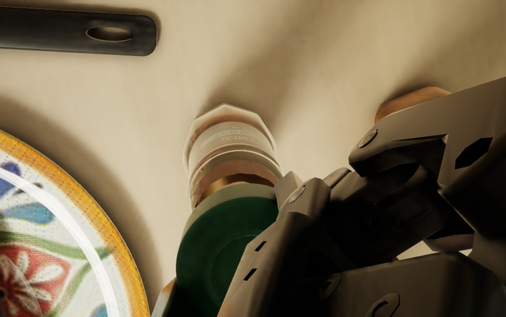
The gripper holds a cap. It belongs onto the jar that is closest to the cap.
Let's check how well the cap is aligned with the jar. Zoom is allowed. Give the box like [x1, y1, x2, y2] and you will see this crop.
[140, 87, 370, 317]
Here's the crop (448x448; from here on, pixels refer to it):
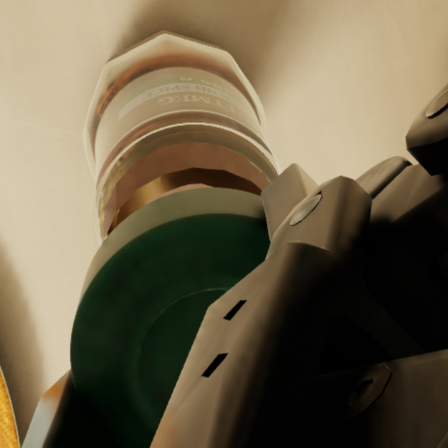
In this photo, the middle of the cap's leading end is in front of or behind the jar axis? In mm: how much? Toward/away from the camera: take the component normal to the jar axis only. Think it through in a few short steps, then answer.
Leading end at (210, 312), jar at (197, 262)
Gap along the axis ≈ 33.0 mm
Pushed straight on, it lands at (196, 236)
Its miss has a component of 26.0 px toward the viewer
Scale that way ≈ 5.12 px/mm
Offset = 26.0 / 5.12 = 5.1 mm
=> 5.1 mm in front
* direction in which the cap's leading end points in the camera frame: [-0.06, -0.24, 0.97]
